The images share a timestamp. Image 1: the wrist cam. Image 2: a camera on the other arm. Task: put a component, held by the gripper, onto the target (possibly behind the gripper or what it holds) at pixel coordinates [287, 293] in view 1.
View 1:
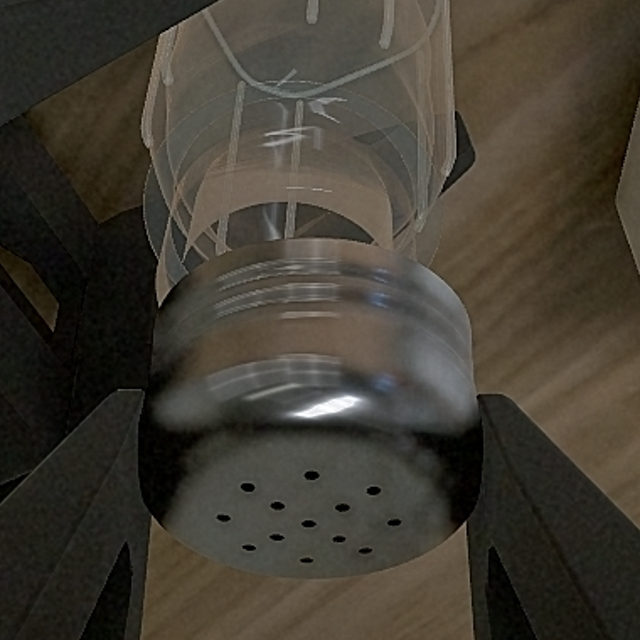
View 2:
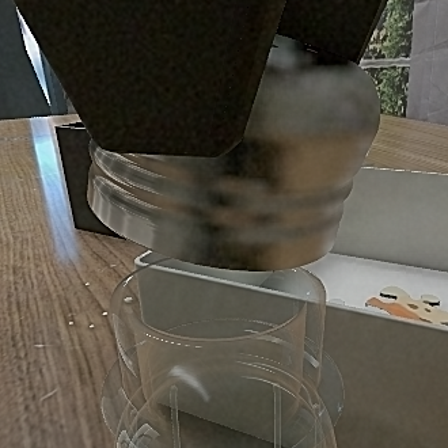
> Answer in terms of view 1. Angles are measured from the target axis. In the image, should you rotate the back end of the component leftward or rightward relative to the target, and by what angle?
Leftward, 1.8°
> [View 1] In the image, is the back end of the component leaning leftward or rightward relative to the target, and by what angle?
Rightward, 1.8°
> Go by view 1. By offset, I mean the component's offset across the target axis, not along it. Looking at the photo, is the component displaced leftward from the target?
No
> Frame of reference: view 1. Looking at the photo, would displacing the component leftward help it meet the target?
Yes
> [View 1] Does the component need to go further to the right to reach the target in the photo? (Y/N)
N
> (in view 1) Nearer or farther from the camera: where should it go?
farther
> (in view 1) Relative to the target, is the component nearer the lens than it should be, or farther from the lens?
Nearer
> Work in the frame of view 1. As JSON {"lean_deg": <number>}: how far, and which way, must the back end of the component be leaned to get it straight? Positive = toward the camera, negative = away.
{"lean_deg": 13.2}
